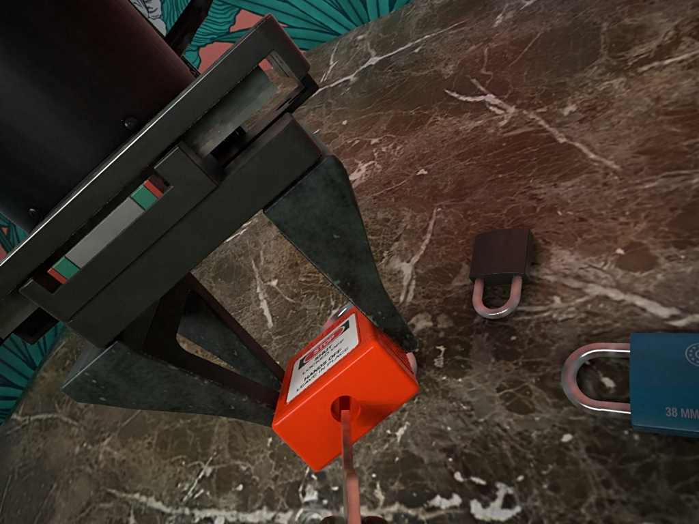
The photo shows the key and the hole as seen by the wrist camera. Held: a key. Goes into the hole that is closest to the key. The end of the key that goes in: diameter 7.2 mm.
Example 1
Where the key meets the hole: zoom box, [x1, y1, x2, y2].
[310, 380, 430, 500]
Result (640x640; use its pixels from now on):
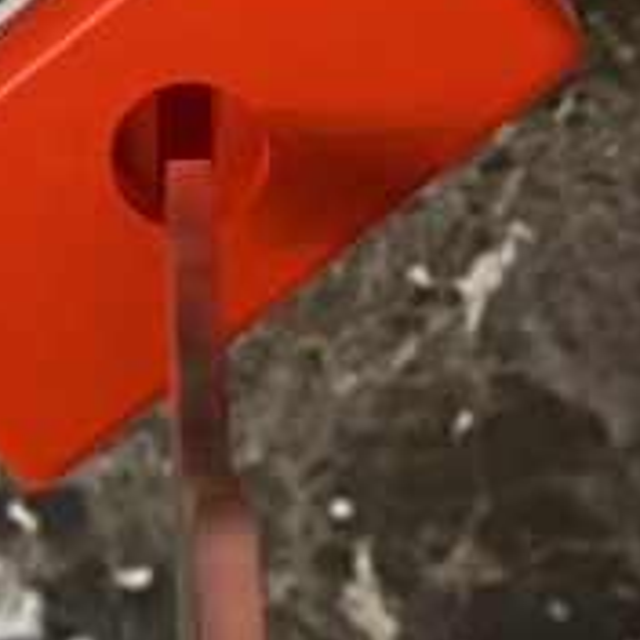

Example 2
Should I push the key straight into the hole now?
No. Tilt the key's rear end 2° nearer to the camera, pivoting on its leading end. Then push it straight in.

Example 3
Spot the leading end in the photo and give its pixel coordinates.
(187, 194)

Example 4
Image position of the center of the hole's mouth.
(190, 156)

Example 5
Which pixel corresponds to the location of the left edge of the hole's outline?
(108, 161)

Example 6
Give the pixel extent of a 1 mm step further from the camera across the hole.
17.8

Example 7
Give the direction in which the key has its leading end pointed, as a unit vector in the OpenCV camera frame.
[-0.04, -0.22, 0.97]

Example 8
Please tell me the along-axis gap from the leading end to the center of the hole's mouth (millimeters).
4.4 mm

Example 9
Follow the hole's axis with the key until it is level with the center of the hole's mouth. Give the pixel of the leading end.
(185, 151)

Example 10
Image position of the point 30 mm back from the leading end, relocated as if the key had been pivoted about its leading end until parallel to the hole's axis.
(206, 589)

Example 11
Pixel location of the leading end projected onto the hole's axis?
(192, 200)

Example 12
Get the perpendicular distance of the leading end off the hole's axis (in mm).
0.4 mm
